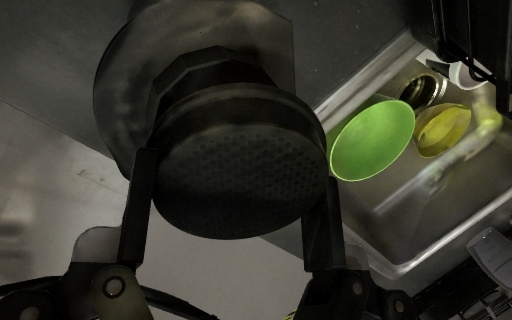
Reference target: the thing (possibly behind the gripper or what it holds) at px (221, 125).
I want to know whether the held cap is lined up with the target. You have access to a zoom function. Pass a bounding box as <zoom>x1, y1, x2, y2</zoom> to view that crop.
<zoom>80, 0, 360, 280</zoom>
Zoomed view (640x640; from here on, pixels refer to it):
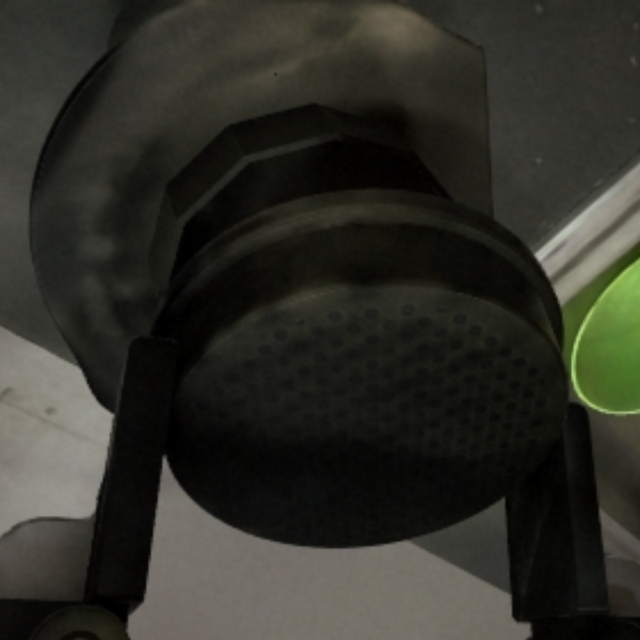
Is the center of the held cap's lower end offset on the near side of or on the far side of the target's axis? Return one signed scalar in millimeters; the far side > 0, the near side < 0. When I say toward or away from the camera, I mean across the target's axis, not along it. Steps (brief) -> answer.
Leading end at (359,364), target at (322,287)
Gap along the axis ≈ 21.2 mm
Pushed straight on, it lands at (326,302)
Its miss has a component of 15.3 px to the far side
Scale that way ≈ 4.02 px/mm
Offset = 15.3 / 4.02 = 3.8 mm
Answer: 3.8
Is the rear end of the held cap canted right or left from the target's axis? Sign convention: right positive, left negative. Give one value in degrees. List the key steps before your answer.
Leading end at (359,364)
10 mm back along its center line: (366,404)
If it were straight, that would be at (377,399)
The difference has a component of 12.6 px left
At about 5.78 px/mm, that's 12.6 / 5.78 = 2.2 mm
Its rear end leans asin(2.2 / 10) = 13° that way, so its leading end points right
Answer: -13
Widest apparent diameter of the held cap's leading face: 411 px
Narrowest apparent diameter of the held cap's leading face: 297 px
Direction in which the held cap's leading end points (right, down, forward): [-0.16, -0.70, 0.70]
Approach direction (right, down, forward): [-0.35, -0.60, 0.72]
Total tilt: 13 degrees
